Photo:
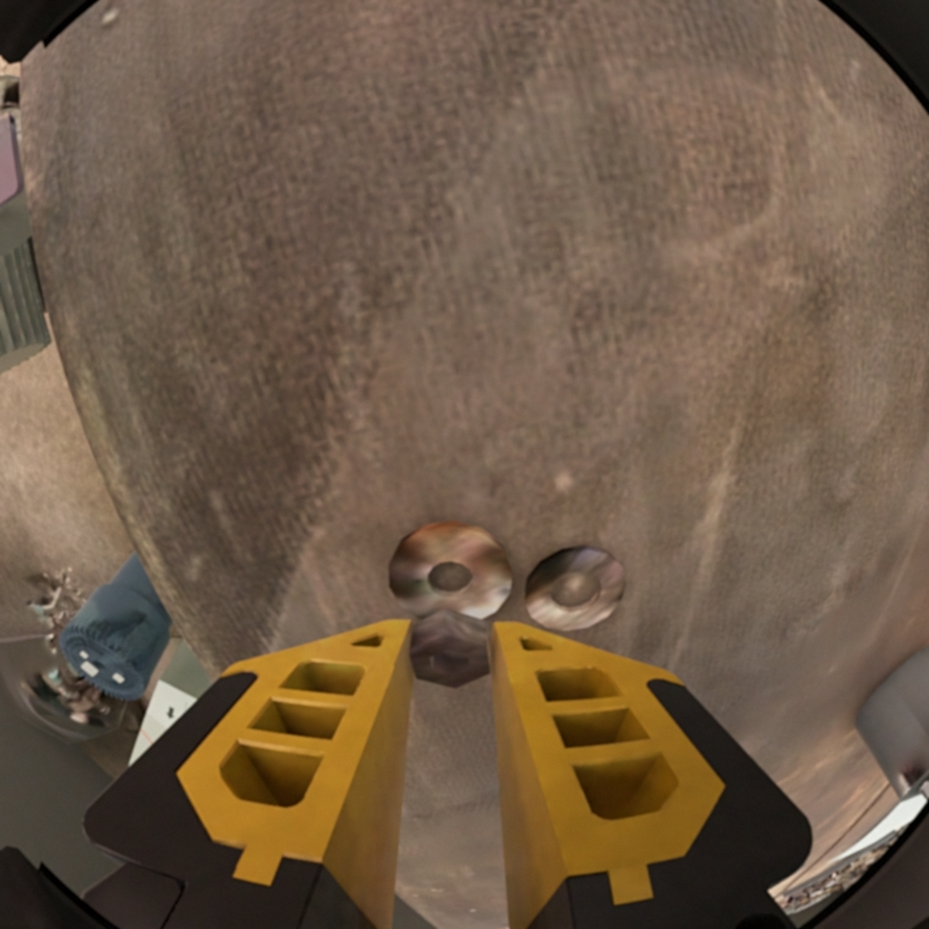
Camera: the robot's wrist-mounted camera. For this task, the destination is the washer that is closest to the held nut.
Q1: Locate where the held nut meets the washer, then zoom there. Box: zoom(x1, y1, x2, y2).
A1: zoom(330, 420, 580, 670)
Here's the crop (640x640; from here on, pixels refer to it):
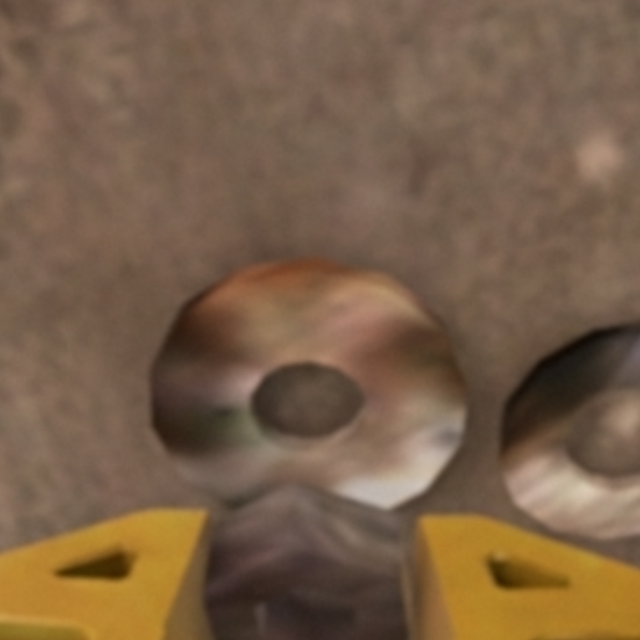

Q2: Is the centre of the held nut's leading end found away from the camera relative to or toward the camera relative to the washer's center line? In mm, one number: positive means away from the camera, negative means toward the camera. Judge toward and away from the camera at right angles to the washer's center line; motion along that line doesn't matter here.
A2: 0.4

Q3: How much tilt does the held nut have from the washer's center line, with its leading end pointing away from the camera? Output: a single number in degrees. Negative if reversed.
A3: -5

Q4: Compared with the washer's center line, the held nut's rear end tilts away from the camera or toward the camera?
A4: Away
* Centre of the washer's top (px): (307, 408)
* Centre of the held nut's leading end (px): (309, 556)
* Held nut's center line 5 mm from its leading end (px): (308, 603)
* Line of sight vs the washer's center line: 37 deg
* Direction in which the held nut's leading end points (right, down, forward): [0.00, -0.47, 0.88]
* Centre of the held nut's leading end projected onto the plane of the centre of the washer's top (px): (308, 411)
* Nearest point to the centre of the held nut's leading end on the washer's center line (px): (308, 552)
